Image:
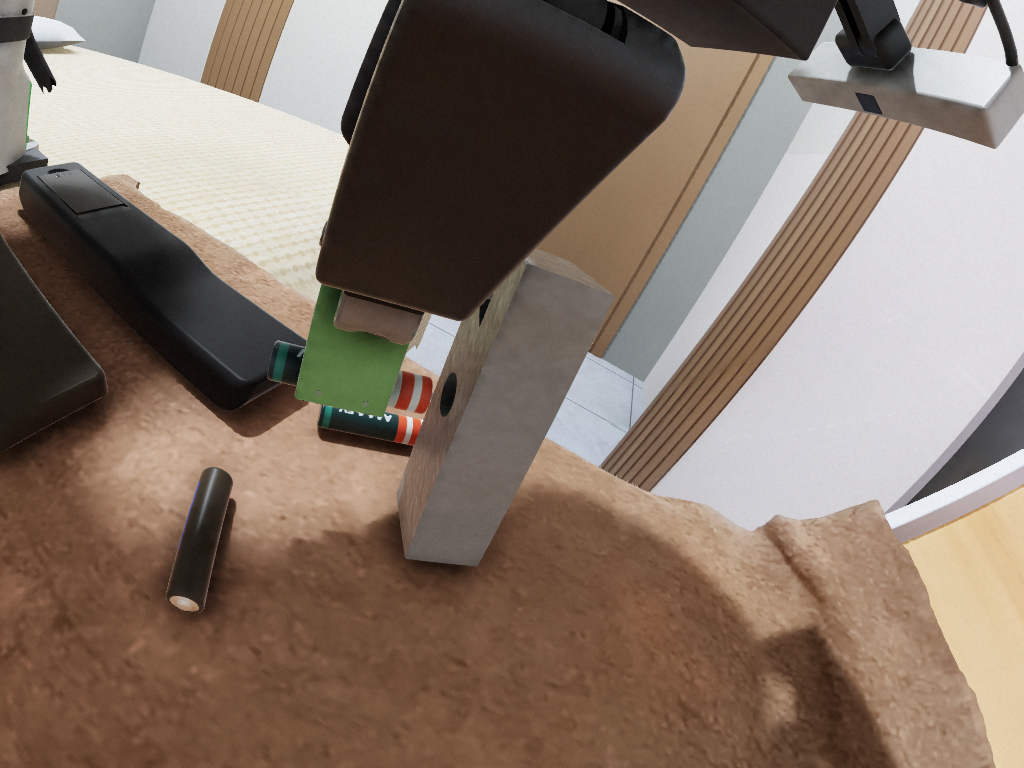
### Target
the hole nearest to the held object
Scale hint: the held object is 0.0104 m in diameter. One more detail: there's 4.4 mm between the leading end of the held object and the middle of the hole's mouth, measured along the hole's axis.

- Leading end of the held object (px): (430, 396)
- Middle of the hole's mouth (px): (448, 394)
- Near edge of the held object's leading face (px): (435, 398)
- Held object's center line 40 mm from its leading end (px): (286, 363)
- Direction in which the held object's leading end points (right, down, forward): [0.89, 0.22, 0.40]
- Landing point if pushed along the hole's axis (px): (445, 400)
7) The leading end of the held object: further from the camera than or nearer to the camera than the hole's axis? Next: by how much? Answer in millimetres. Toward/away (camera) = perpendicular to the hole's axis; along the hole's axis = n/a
Further, 0.9 mm
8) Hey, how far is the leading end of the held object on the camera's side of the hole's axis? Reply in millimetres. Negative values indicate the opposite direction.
-0.9
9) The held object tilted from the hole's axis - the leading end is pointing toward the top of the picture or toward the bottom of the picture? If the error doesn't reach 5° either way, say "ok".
ok
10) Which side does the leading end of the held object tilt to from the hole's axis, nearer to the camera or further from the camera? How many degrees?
0°
